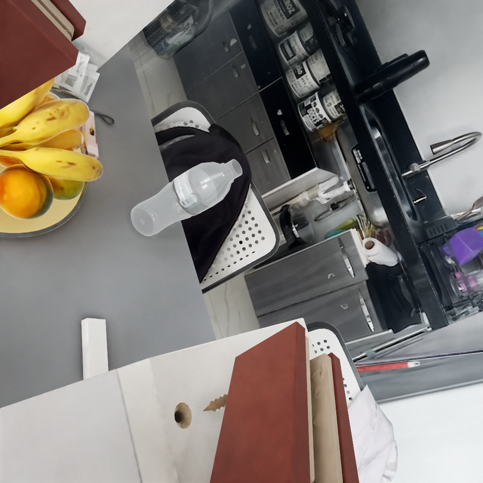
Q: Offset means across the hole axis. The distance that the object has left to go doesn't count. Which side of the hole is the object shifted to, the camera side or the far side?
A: The far side, 2.6 mm.
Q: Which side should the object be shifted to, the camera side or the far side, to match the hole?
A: The camera side, 2.6 mm.
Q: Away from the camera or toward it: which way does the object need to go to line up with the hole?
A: toward
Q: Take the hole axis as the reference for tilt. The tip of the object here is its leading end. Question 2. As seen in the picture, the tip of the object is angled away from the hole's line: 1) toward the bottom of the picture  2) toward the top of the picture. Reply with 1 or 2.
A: 1
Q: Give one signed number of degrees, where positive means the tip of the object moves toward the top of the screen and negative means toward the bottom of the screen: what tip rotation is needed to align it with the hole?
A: 10
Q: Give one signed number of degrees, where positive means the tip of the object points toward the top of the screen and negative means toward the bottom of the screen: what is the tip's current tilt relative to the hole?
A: -10
